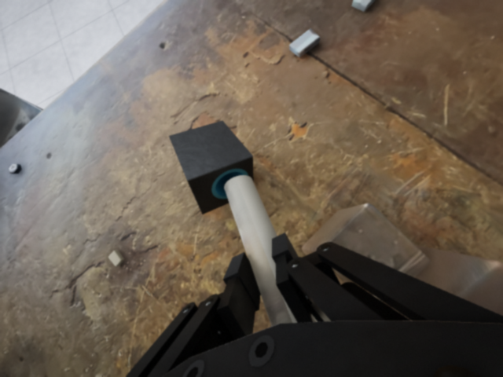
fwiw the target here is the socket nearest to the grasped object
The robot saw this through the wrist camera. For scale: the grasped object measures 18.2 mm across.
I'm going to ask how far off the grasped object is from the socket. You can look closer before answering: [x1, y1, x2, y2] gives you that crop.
[170, 130, 370, 330]
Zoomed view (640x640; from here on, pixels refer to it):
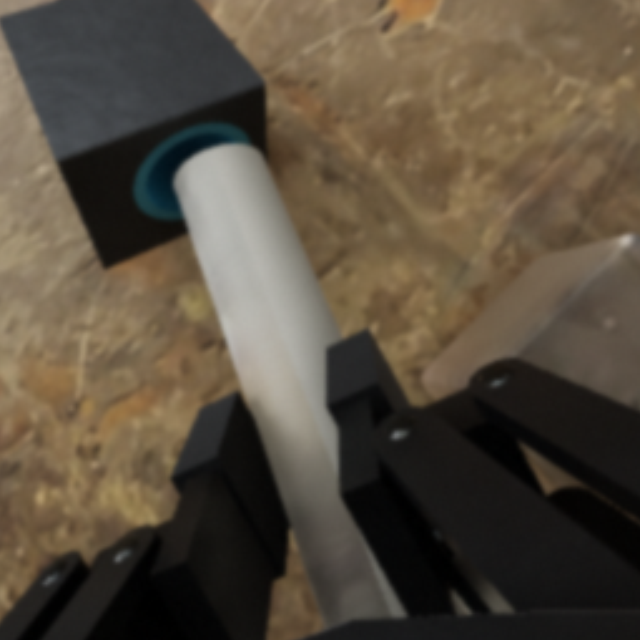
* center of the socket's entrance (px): (195, 173)
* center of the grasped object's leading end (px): (219, 172)
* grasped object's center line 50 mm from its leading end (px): (319, 432)
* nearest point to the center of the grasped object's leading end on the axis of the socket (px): (205, 190)
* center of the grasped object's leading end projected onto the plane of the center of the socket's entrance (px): (208, 156)
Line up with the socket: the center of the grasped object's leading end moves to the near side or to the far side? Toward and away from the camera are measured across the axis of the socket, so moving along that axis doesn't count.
far side
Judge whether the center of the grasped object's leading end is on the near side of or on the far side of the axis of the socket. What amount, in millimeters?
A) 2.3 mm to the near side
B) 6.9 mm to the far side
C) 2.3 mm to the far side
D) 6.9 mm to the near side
A
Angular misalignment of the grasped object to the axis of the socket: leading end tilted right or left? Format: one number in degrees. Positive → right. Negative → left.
10
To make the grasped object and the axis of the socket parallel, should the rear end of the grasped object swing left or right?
right
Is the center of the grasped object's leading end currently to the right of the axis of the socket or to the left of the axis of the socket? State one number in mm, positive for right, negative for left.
4.1
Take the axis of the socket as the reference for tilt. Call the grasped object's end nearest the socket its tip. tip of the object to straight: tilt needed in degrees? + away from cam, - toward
+6°
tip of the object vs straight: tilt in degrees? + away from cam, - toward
-6°
